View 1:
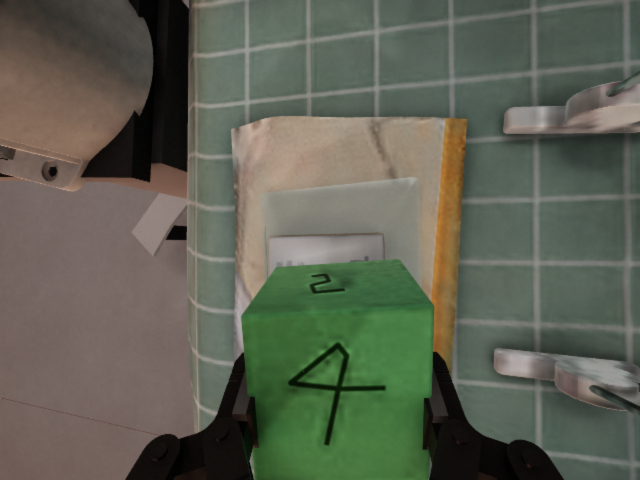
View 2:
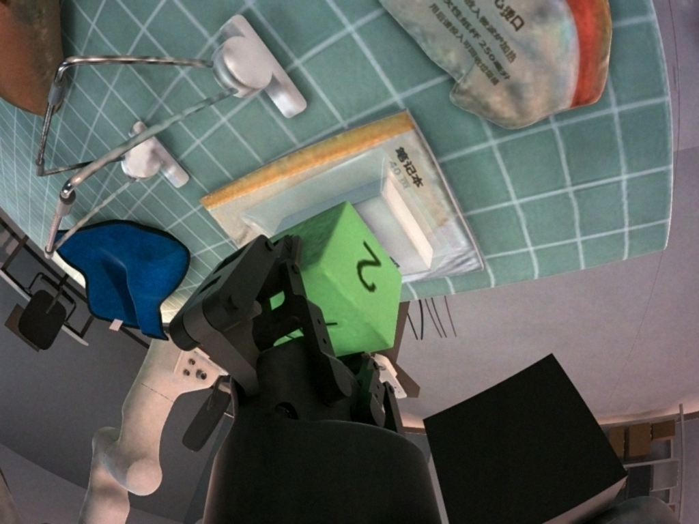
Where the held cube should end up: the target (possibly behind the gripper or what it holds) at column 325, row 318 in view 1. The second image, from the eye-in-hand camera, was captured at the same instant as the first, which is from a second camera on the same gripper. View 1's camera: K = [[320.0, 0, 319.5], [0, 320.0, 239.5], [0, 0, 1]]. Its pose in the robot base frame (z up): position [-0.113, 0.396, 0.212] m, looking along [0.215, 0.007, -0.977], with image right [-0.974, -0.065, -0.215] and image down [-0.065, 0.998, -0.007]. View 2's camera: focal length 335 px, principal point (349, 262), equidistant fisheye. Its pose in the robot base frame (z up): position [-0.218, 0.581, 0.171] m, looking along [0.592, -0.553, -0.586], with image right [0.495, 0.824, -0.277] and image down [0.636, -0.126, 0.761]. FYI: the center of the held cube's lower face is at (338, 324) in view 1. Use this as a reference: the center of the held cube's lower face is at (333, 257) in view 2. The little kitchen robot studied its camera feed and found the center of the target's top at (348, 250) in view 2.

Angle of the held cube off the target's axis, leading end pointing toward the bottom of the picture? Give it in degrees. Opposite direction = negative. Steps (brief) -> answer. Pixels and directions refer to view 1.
Leading end at (338, 324)
50 mm back along its center line: (337, 380)
If it were straight, that would be at (318, 355)
The difference has a component of 24.3 px toward the bottom of the picture
At about 2.48 px/mm, that's 24.3 / 2.48 = 9.8 mm
Its rear end leans asin(9.8 / 50) = 11° that way, so its leading end points toward the top of the picture
=> -11

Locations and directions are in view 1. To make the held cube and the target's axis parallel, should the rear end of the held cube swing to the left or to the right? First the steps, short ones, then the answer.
Leading end at (338, 324)
50 mm back along its center line: (337, 380)
If it were straight, that would be at (318, 355)
The difference has a component of 18.6 px to the right
At about 2.43 px/mm, that's 18.6 / 2.43 = 7.7 mm
Its rear end leans asin(7.7 / 50) = 9° that way, so its leading end points to the left
=> Left

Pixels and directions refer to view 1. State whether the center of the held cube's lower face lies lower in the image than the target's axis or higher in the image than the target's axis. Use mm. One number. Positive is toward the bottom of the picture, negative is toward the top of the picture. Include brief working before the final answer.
Leading end at (338, 324), target at (325, 318)
Gap along the axis ≈ 15.0 mm
Pushed straight on, it lands at (342, 318)
Its miss has a component of 1.3 px toward the top of the picture
Scale that way ≈ 1.65 px/mm
Offset = 1.3 / 1.65 = 0.8 mm
=> -0.8
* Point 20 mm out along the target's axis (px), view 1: (317, 327)
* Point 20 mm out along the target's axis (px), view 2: (340, 271)
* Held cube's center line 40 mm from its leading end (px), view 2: (317, 296)
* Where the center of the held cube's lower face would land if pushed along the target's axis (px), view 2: (339, 241)
